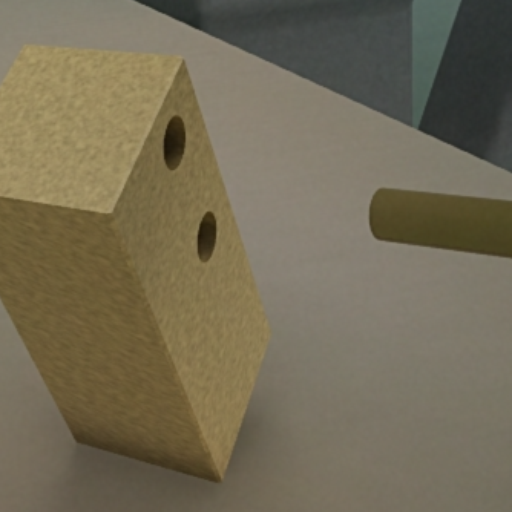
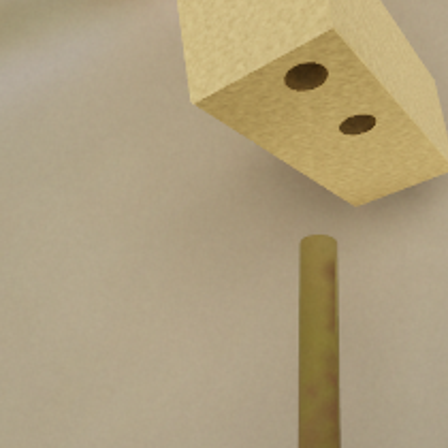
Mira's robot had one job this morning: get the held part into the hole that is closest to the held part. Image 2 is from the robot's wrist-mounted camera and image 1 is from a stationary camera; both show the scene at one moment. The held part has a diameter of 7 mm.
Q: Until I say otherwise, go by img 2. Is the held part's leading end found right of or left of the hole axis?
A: left

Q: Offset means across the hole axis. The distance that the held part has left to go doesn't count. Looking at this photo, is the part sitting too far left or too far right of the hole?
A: It's sitting too far left.

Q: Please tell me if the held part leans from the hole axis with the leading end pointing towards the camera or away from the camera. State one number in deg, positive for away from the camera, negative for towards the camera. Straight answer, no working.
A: 6

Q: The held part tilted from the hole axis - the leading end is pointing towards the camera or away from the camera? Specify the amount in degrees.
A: away, 6°

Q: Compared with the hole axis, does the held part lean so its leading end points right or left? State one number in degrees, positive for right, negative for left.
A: 9

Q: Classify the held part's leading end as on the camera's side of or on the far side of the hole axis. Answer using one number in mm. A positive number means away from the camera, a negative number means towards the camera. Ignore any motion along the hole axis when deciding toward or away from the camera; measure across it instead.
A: 5.3

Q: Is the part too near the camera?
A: No

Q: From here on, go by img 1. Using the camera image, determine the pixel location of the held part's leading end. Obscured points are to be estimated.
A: [379, 213]

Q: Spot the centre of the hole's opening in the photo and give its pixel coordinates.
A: [174, 142]

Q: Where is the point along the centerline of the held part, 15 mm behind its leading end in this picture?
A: [498, 227]

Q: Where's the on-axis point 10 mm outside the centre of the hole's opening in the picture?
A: [240, 150]

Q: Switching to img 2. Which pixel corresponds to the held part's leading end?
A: [318, 242]

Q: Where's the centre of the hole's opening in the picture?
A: [306, 77]

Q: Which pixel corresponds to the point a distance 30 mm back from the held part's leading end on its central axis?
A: [319, 407]

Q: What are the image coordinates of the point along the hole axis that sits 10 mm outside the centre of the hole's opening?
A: [315, 126]

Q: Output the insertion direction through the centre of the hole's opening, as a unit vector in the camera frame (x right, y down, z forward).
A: [-0.17, -0.96, 0.21]

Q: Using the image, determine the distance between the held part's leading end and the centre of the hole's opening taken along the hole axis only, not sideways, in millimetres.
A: 29.7 mm

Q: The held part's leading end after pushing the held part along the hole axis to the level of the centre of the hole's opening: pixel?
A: [292, 97]

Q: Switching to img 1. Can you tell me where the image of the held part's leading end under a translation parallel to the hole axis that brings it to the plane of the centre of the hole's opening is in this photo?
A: [168, 184]

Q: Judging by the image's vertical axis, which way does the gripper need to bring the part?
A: Up

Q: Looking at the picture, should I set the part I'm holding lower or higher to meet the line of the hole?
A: higher
